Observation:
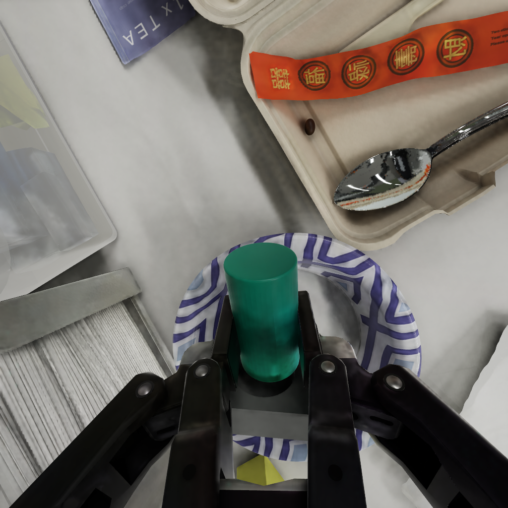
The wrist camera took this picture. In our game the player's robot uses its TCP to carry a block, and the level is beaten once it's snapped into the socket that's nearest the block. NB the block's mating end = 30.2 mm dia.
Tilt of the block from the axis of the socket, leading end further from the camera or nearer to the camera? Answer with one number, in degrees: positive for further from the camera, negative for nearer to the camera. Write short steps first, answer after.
If it were straight, the block would be seen about 45° from end-on
It's seen about 39° from end-on
Its back end leans 45 - 39 = 6° nearer to the camera, so its leading end points further from the camera
Final answer: 6

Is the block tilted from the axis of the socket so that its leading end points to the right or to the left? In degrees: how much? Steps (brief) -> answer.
Leading end at [270, 356]
50 mm back along its center line: [262, 277]
If it were straight, that would be at [271, 270]
The difference has a component of 8.4 px to the left
At about 2.32 px/mm, that's 8.4 / 2.32 = 3.6 mm
Its back end leans asin(3.6 / 50) = 4° that way, so its leading end points to the right
Final answer: 4° right

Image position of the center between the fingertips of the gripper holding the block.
[267, 307]

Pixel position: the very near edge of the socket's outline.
[263, 397]

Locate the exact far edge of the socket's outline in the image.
[264, 346]

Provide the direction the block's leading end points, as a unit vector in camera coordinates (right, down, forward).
[0.09, 0.86, 0.50]

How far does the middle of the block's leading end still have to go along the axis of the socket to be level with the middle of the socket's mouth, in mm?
9.6 mm

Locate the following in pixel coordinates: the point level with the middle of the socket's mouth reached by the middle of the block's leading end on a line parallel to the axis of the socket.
[269, 369]
